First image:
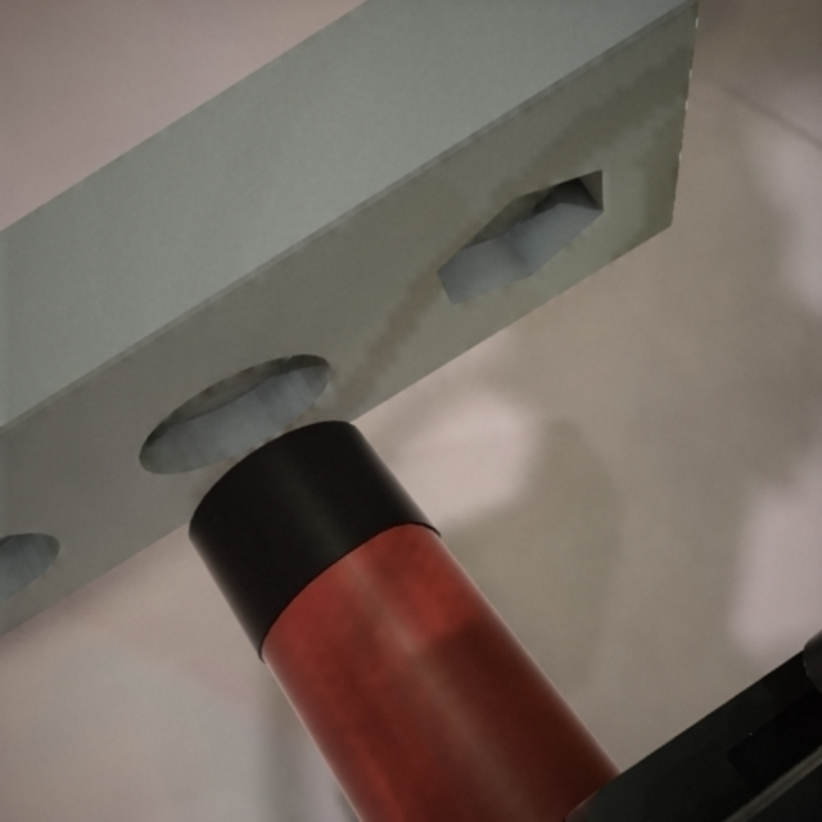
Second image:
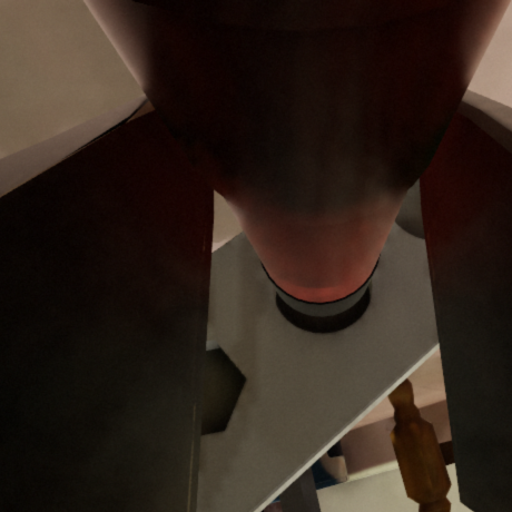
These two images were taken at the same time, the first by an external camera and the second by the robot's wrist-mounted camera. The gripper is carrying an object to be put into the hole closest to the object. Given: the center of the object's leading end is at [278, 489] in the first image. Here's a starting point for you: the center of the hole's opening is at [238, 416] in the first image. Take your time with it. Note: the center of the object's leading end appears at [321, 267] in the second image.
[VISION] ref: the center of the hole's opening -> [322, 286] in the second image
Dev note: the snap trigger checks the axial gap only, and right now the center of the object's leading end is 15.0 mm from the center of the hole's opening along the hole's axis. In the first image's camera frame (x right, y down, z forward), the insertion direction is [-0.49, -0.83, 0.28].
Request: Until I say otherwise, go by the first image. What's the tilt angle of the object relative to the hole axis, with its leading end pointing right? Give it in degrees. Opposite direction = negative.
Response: -5.2

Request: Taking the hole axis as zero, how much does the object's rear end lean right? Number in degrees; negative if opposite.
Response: 5.2

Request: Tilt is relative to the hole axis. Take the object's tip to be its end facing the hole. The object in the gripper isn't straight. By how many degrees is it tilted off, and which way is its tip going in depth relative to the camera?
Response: 9.3°, tip away from the camera

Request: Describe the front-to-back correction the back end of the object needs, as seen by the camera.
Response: Leaning away from the camera
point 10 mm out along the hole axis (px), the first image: [263, 464]
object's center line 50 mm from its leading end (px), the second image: [317, 205]
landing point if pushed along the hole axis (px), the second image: [322, 285]
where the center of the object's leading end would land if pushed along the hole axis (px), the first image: [238, 417]
